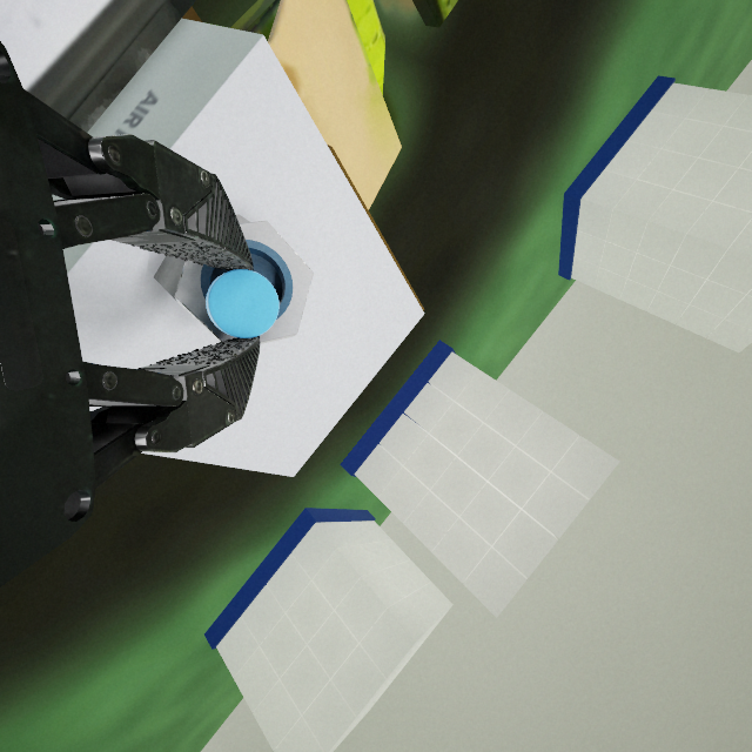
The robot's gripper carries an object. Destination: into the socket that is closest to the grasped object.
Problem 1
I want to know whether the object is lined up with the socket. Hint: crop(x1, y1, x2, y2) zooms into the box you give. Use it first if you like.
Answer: crop(130, 160, 360, 390)
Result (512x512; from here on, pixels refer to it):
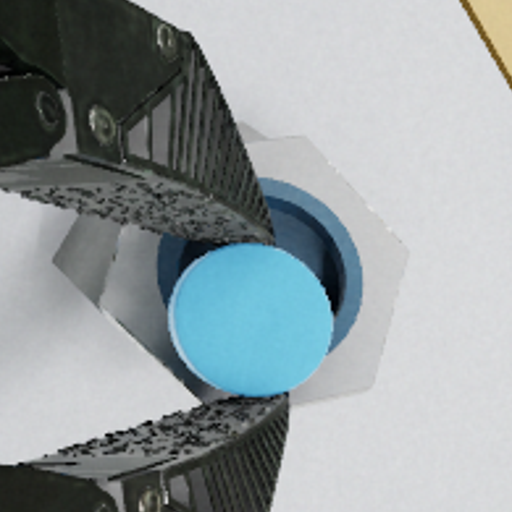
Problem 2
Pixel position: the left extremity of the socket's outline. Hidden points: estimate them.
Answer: [176, 268]
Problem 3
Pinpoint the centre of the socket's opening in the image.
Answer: [264, 275]
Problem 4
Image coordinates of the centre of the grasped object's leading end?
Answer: [248, 321]
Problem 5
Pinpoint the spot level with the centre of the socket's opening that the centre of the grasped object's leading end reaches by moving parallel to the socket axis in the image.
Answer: [246, 328]
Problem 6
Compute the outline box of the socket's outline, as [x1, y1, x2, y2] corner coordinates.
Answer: [177, 194, 345, 355]
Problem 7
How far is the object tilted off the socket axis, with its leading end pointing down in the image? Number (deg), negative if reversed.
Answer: -9
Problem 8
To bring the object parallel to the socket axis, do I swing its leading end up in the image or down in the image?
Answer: Down
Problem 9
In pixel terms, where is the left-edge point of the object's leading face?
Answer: [168, 316]
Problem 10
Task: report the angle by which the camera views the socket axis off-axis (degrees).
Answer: 13°
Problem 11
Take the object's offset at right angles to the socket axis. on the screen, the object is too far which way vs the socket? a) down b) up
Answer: a
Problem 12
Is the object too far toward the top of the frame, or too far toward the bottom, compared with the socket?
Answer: Too far toward the bottom
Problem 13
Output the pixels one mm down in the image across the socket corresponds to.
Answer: 4.1
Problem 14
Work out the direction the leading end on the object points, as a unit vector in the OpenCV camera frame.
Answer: [-0.42, -0.16, 0.90]
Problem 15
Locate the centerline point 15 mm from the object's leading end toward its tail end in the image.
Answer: [256, 321]
